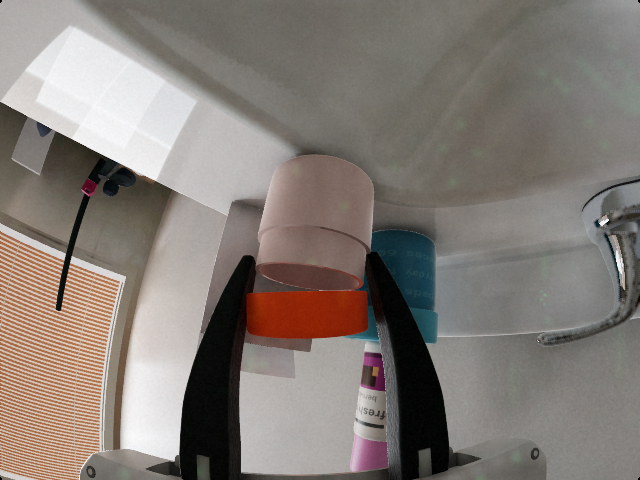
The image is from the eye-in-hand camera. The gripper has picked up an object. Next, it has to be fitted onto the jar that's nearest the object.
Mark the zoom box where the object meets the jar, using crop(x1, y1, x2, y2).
crop(230, 210, 420, 400)
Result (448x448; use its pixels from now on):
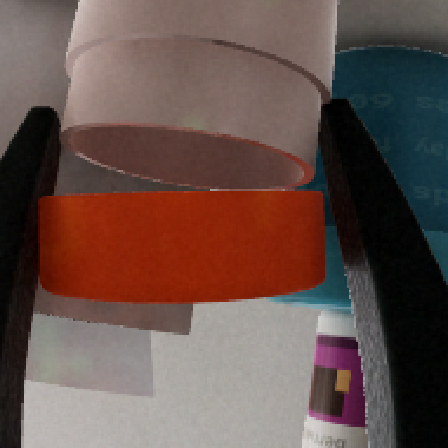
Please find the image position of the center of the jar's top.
[185, 162]
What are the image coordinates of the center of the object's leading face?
[181, 198]
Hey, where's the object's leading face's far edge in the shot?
[177, 202]
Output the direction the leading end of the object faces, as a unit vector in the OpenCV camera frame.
[-0.03, -0.97, 0.23]
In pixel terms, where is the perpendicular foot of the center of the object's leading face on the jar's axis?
[180, 197]
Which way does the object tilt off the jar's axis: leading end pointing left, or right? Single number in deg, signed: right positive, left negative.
-10
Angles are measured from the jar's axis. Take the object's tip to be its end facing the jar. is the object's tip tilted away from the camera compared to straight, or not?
no
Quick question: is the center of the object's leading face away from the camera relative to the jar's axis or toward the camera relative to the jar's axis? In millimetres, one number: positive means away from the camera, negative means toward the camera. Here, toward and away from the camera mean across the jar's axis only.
1.0
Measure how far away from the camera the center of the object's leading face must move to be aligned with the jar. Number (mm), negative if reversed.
-1.0
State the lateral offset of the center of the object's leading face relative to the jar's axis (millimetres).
1.0 mm
